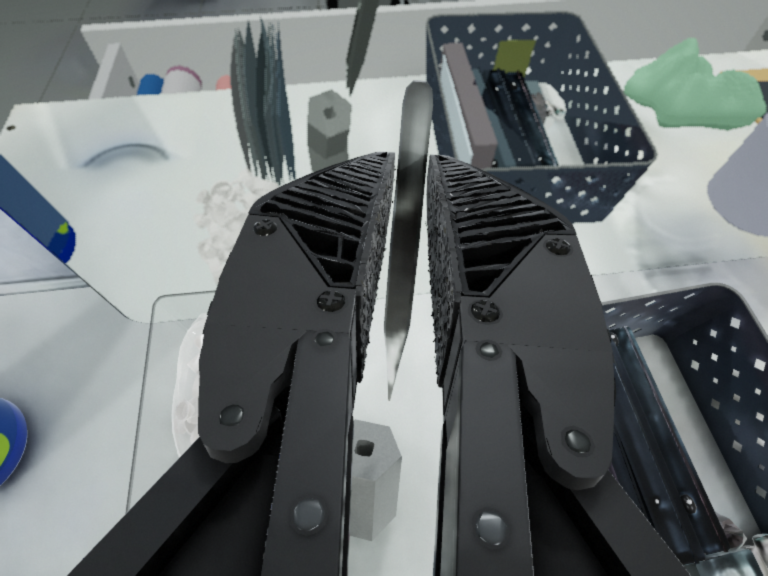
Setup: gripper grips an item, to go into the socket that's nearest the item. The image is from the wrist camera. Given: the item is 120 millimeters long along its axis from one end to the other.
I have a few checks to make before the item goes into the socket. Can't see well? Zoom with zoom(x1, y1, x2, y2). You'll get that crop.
zoom(340, 310, 500, 470)
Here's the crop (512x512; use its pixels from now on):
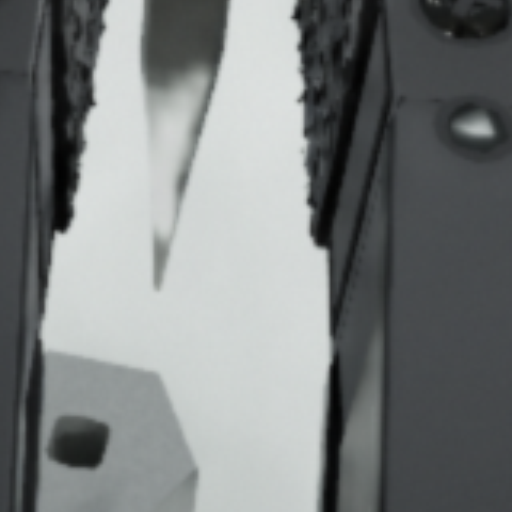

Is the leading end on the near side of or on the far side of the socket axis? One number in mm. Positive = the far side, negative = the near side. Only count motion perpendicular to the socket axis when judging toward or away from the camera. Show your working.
Leading end at (161, 272), socket at (78, 441)
Gap along the axis ≈ 32.0 mm
Pushed straight in, it lands at (149, 432)
Its miss has a component of 13.3 px to the far side
Scale that way ≈ 5.92 px/mm
Offset = 13.3 / 5.92 = 2.2 mm
Answer: 2.2
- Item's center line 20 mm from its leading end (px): (172, 155)
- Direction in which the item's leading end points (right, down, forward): [-0.06, 0.85, 0.53]
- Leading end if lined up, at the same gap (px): (83, 281)
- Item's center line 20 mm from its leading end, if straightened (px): (170, 157)
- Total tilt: 1°
